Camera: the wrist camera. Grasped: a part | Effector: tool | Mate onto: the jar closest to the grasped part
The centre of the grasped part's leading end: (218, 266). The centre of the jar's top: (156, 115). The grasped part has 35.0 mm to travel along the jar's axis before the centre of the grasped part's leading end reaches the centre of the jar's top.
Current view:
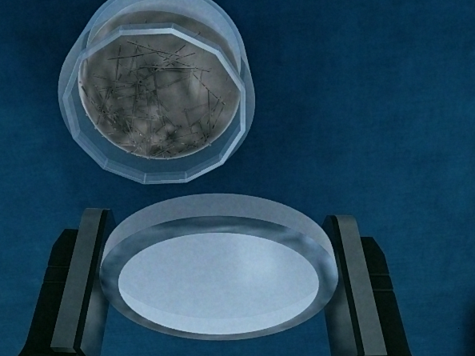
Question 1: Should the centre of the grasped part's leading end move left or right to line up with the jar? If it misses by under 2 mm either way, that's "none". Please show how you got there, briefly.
Leading end at (218, 266), jar at (156, 115)
Gap along the axis ≈ 35.0 mm
Pushed straight on, it lands at (215, 183)
Its miss has a component of 61.7 px right
Scale that way ≈ 3.15 px/mm
Offset = 61.7 / 3.15 = 19.6 mm
Final answer: Left

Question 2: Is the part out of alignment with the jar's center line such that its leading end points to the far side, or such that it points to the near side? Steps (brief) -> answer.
Leading end at (218, 266)
10 mm back along its center line: (218, 301)
If it were straight, that would be at (219, 298)
The difference has a component of 3.7 px to the far side
At about 2.46 px/mm, that's 3.7 / 2.46 = 1.5 mm
Its back end leans asin(1.5 / 10) = 9° that way, so its leading end points to the near side
Final answer: Near side

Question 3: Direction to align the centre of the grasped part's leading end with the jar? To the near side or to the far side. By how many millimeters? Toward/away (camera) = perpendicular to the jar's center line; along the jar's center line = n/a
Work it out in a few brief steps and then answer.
Leading end at (218, 266), jar at (156, 115)
Gap along the axis ≈ 35.0 mm
Pushed straight on, it lands at (215, 183)
Its miss has a component of 65.7 px to the far side
Scale that way ≈ 2.54 px/mm
Offset = 65.7 / 2.54 = 25.9 mm
Final answer: Near side, 25.9 mm

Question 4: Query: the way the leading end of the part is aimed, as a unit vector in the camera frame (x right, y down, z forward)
[0.01, -0.68, 0.73]
